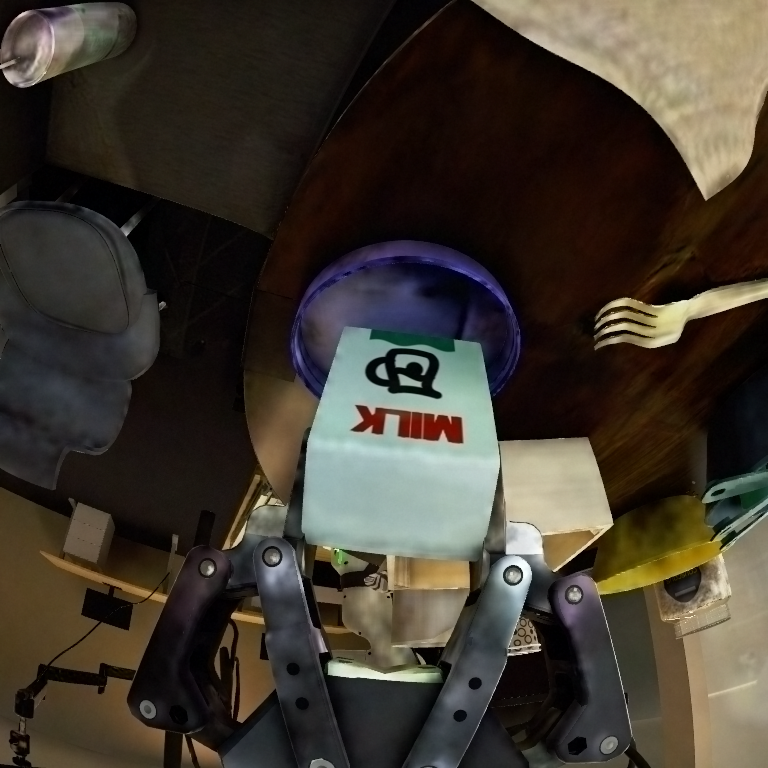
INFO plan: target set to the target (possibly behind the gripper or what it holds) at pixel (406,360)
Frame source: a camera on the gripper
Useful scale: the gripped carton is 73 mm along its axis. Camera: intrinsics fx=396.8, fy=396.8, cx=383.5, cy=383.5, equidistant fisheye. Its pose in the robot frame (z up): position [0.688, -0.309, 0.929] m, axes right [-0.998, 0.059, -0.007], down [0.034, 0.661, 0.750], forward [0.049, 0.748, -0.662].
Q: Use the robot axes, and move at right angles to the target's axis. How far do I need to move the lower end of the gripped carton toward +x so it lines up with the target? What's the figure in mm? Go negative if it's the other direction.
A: 0
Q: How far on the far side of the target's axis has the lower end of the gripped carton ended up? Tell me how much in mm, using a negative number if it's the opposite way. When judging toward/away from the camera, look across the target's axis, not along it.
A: 5
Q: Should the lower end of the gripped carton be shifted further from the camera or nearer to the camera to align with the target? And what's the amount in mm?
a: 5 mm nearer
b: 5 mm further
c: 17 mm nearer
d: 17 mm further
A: a
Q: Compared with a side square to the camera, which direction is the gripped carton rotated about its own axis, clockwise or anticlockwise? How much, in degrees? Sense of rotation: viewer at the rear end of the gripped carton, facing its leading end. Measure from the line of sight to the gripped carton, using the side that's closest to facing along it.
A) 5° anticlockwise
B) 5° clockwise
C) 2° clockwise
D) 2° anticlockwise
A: B
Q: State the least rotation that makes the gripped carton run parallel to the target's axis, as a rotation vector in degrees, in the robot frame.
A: [-8, -4, 0]
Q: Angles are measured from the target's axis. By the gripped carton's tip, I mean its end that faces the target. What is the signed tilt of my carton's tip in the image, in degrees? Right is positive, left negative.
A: 4°
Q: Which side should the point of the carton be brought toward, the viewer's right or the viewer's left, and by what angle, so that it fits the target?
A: The viewer's left, 4°
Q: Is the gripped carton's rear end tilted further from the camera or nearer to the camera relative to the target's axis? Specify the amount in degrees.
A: 8° nearer
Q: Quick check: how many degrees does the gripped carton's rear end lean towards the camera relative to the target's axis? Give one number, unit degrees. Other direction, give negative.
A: 8
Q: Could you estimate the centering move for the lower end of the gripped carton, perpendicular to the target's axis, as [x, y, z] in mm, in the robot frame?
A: [-0.3, -5.1, 0.0]
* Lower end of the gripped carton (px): (406, 384)
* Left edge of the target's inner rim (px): (295, 365)
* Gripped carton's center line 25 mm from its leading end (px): (404, 430)
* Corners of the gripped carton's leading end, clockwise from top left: (344, 324), (483, 341), (456, 432), (342, 419)
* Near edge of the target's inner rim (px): (401, 261)
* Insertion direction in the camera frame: [0.01, -0.75, 0.66]
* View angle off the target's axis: 45°
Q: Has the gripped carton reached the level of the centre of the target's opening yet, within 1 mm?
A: No
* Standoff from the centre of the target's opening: 9 mm
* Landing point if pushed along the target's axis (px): (406, 368)
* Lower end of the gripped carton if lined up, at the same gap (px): (407, 375)
